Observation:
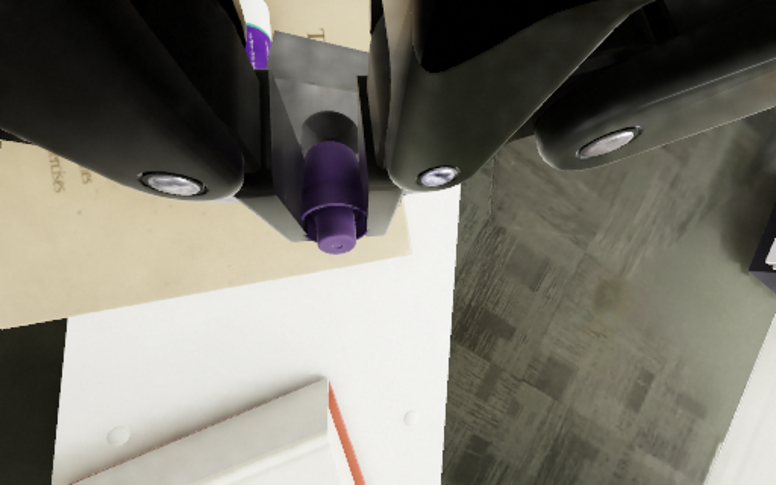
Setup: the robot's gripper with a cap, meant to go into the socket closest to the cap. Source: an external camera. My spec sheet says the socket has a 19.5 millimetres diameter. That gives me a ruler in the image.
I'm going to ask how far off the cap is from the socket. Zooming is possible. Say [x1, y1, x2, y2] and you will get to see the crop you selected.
[220, 50, 450, 280]
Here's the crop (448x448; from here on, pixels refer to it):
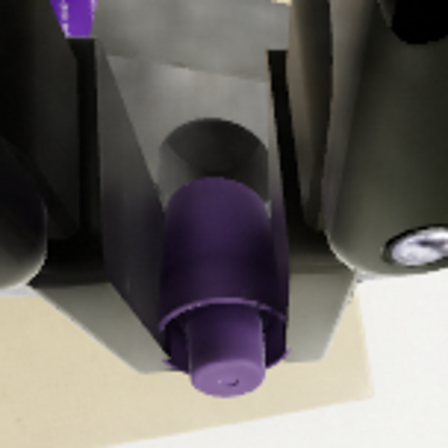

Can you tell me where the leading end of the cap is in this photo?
[218, 221]

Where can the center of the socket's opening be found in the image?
[217, 177]

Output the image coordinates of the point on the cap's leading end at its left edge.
[164, 221]

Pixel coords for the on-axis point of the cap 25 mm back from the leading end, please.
[226, 355]

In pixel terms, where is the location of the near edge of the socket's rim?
[212, 118]

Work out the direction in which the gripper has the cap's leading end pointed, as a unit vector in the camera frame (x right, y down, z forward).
[-0.16, -0.86, 0.49]

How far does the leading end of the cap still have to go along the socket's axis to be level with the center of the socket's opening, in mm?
11 mm

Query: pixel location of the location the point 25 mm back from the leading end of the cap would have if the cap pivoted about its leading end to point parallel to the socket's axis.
[229, 350]

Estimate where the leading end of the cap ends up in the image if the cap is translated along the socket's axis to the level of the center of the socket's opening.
[214, 179]

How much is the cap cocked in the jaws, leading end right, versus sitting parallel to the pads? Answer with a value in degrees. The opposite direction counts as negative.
-1

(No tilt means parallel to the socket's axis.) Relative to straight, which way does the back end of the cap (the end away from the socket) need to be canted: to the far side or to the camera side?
Camera side

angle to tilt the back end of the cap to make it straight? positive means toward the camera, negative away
+3°
